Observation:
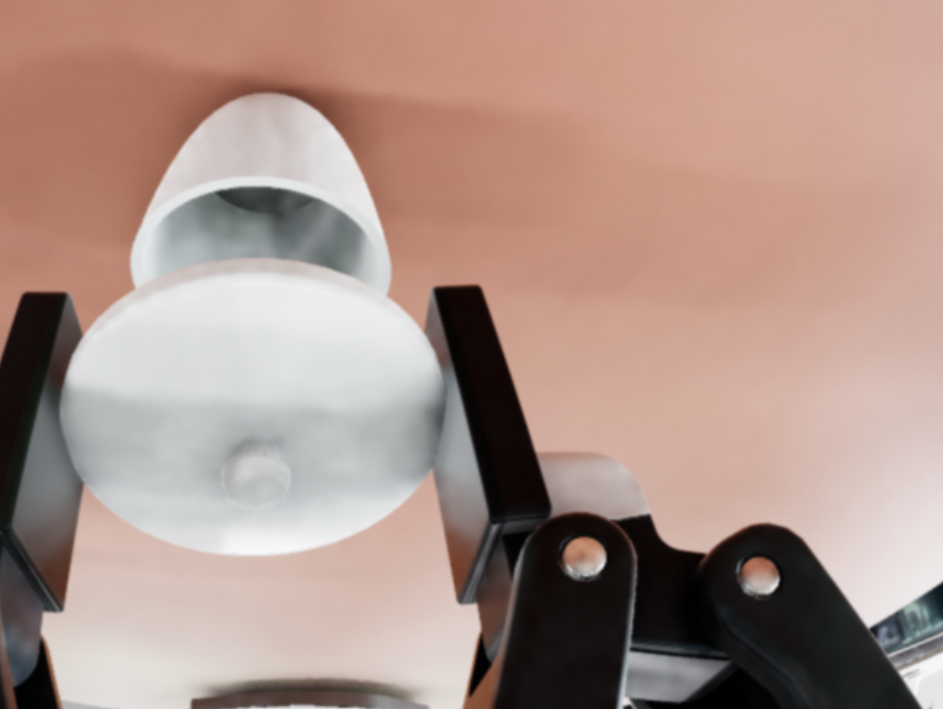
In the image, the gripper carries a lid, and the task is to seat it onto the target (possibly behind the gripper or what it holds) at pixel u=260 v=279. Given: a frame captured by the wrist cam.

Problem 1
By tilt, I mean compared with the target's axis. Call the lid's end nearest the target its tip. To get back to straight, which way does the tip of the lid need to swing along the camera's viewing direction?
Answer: Toward the camera
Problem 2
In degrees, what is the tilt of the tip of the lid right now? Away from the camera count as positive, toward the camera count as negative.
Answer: +14°
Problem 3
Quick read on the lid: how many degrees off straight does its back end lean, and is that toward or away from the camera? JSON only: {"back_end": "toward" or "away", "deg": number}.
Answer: {"back_end": "toward", "deg": 14}
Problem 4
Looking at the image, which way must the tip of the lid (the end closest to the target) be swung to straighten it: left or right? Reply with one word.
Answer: right
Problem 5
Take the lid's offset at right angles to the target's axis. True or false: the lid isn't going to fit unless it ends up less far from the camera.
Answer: False
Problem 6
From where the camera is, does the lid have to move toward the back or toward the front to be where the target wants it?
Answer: back
